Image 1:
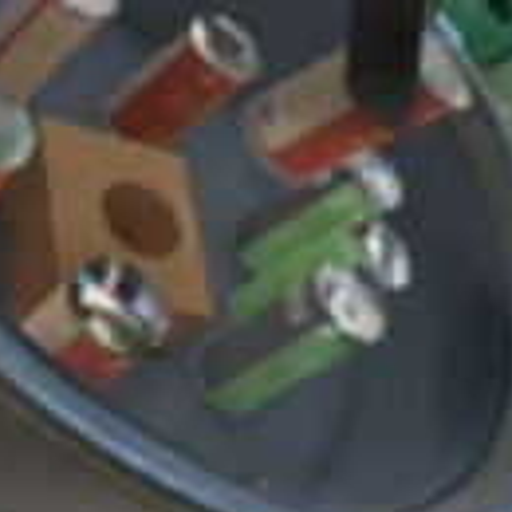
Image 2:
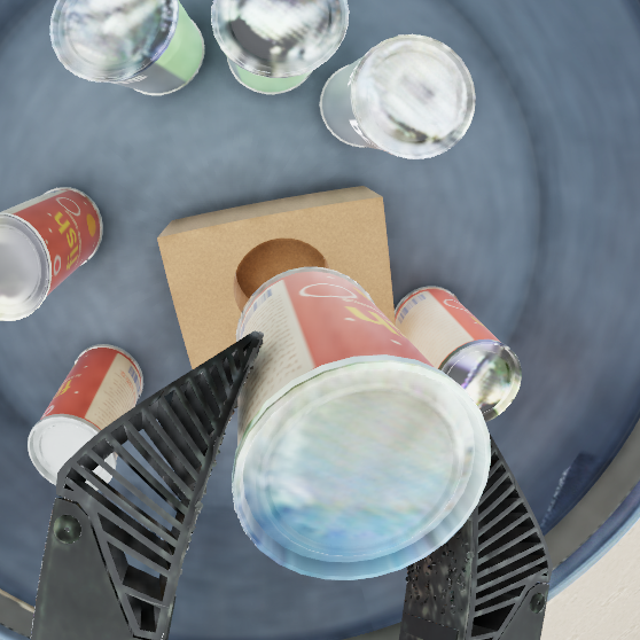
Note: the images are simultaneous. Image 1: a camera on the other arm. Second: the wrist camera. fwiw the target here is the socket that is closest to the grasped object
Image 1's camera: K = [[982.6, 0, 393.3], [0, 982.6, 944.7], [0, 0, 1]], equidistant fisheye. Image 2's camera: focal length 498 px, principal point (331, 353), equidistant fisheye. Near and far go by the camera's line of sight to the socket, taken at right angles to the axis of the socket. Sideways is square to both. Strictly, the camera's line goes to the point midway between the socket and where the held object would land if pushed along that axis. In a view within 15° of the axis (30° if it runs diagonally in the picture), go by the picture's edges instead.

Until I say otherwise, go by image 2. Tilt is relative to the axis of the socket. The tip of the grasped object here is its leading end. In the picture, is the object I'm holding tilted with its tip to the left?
Yes
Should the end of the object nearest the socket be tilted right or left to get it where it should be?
right
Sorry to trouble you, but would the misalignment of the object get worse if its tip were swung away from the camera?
Yes
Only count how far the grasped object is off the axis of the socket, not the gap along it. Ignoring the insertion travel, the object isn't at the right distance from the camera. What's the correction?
Move it farther from the camera.
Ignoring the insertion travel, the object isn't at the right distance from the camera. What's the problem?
It's too close to the camera.
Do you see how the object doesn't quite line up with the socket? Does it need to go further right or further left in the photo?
It needs to go further left.
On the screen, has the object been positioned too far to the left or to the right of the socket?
It has been positioned too far to the right.
